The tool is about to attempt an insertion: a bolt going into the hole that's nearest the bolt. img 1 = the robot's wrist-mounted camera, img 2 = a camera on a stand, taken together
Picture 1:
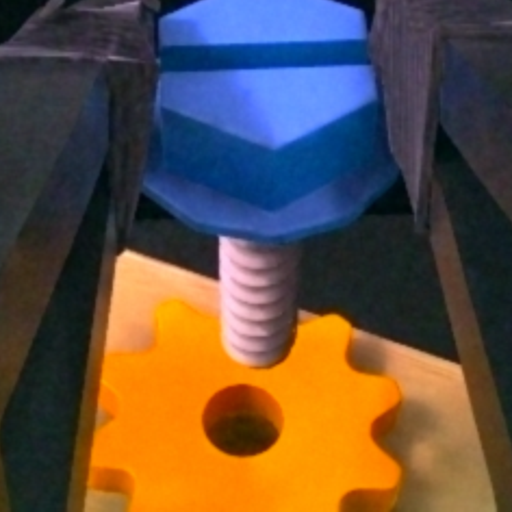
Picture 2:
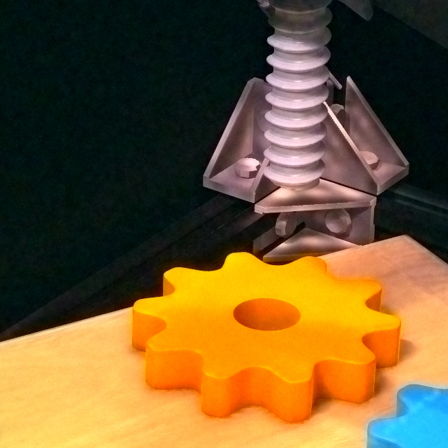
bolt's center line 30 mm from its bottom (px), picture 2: (296, 39)
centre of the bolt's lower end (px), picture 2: (291, 179)
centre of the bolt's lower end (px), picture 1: (258, 337)
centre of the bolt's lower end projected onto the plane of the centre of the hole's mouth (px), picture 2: (285, 315)
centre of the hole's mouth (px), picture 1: (243, 419)
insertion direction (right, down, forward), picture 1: [-0.01, 0.64, 0.77]
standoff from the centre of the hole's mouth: 30.5 mm
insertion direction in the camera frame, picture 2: [-0.04, 0.87, 0.50]
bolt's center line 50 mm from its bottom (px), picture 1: (264, 108)
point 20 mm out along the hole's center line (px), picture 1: (245, 355)
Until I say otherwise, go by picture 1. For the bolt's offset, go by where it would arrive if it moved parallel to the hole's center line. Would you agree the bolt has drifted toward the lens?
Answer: Yes
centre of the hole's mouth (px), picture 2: (266, 313)
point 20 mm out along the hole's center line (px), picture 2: (270, 225)
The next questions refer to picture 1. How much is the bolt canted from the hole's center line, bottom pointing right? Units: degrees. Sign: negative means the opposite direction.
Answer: +1
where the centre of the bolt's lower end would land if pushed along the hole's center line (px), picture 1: (253, 437)
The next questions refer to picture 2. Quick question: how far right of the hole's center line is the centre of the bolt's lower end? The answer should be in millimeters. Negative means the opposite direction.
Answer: +3.7
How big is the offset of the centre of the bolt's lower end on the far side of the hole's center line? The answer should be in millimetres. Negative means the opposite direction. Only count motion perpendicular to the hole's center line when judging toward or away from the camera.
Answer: -0.4
